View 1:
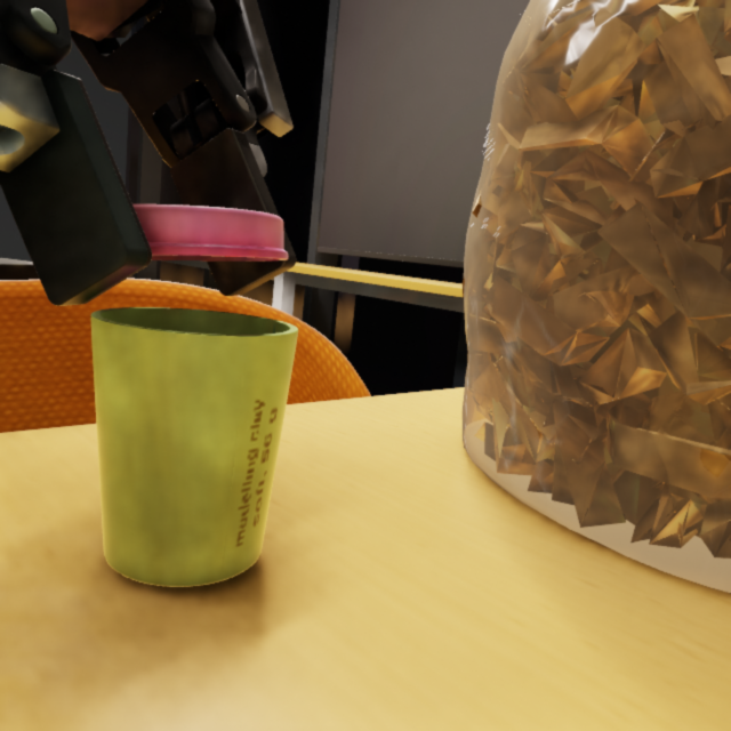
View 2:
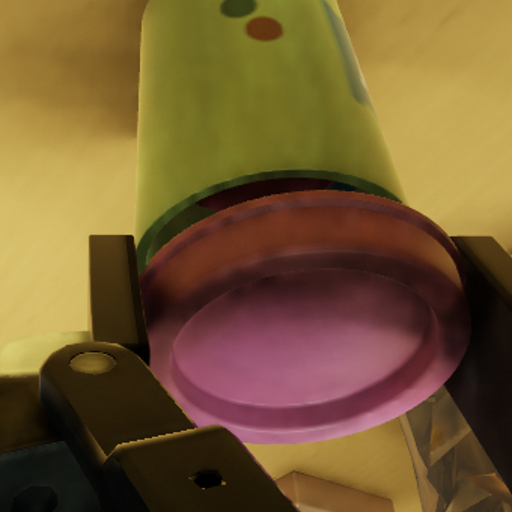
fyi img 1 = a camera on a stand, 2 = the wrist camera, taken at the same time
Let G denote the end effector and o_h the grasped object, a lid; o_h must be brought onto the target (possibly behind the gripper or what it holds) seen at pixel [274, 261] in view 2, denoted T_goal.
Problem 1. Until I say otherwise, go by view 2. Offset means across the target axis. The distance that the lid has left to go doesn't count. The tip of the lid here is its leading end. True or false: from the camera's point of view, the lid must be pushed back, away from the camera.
True
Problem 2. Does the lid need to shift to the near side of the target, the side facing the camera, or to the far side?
far
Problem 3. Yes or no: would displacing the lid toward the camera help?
No
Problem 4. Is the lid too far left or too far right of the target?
right
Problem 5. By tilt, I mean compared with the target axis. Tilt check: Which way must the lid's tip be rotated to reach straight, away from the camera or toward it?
The tip must be rotated 5.6° toward the camera.
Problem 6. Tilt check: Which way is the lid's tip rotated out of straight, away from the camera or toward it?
The tip is rotated 5.6° away from the camera.
